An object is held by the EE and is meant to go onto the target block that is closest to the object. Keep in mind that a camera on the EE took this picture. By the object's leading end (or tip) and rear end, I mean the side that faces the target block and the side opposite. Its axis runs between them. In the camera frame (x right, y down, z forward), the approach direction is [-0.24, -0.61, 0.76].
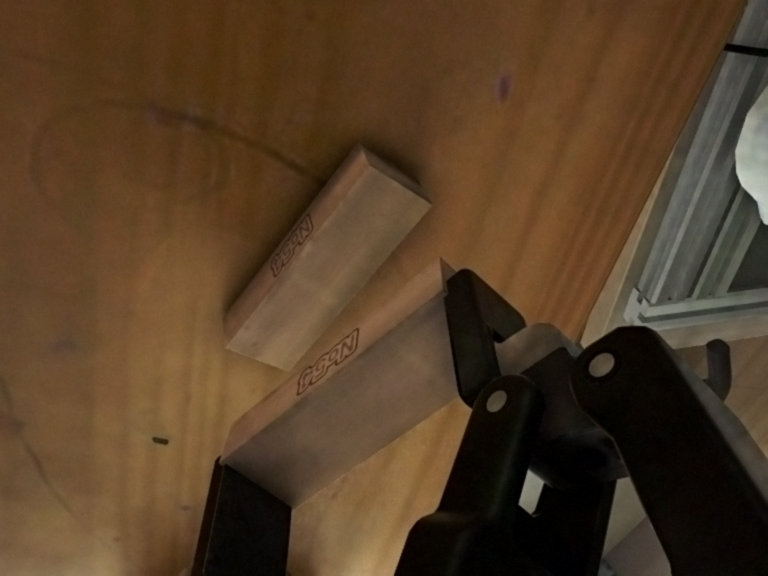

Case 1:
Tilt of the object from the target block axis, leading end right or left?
right

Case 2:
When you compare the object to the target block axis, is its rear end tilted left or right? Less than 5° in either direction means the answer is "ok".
left
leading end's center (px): [361, 375]
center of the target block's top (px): [325, 278]
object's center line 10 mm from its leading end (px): [358, 401]
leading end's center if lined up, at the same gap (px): [354, 377]
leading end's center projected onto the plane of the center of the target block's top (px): [331, 277]
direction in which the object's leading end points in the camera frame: [0.03, -0.52, 0.85]

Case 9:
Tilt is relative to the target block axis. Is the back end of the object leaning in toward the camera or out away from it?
toward

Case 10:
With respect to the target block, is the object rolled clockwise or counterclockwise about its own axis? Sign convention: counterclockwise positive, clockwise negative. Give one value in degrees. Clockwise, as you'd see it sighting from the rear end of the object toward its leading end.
-7.2

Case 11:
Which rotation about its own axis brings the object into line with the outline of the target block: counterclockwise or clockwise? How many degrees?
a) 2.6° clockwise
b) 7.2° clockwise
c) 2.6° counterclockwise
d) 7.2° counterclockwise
d
